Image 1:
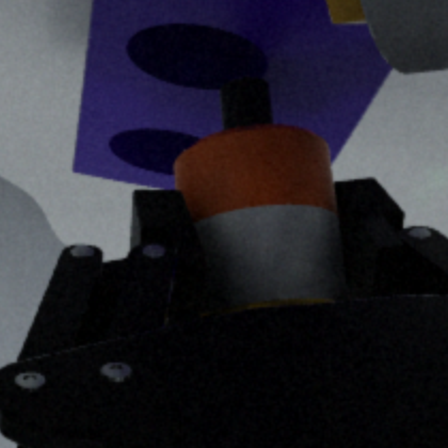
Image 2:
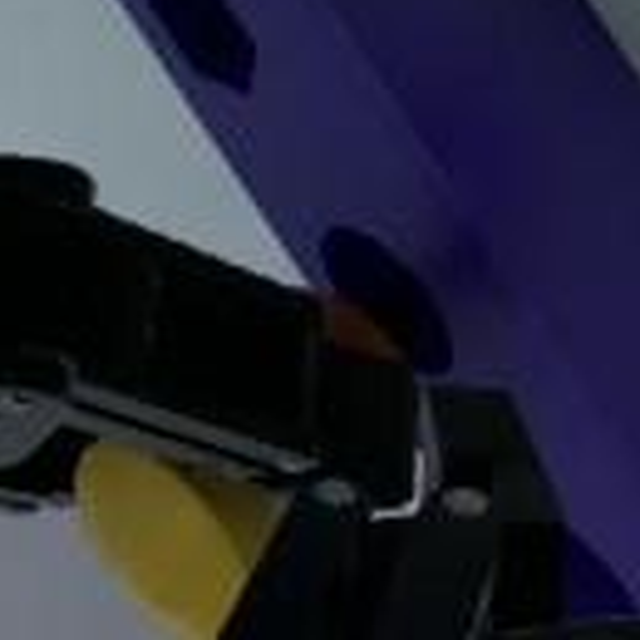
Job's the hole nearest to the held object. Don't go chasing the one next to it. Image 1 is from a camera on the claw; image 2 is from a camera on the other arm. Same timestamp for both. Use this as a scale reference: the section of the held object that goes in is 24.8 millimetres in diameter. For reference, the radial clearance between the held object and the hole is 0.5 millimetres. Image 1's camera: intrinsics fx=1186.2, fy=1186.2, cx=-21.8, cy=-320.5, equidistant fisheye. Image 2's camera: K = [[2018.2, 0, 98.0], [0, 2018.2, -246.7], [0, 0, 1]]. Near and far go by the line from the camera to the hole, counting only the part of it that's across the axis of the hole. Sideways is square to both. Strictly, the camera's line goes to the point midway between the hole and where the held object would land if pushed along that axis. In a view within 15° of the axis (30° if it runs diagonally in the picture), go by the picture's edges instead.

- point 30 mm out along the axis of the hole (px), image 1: (168, 212)
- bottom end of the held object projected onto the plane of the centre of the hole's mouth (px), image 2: (417, 298)
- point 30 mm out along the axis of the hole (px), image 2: (235, 431)
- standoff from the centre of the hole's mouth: 4 mm
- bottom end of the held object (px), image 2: (398, 314)
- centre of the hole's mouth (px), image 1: (196, 58)
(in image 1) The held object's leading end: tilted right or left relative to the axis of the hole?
left
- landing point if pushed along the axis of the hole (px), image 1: (246, 67)
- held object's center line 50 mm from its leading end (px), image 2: (168, 538)
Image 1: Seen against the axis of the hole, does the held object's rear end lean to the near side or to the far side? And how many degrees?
near side, 0.5 degrees
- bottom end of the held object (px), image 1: (243, 85)
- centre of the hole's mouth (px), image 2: (384, 300)
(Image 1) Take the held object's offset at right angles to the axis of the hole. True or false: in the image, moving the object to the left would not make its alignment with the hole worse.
True
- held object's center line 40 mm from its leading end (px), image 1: (264, 298)
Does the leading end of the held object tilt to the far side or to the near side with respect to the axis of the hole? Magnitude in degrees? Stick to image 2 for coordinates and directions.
far side, 13.0 degrees
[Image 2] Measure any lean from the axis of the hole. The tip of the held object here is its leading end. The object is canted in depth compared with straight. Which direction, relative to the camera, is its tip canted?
Away from the camera
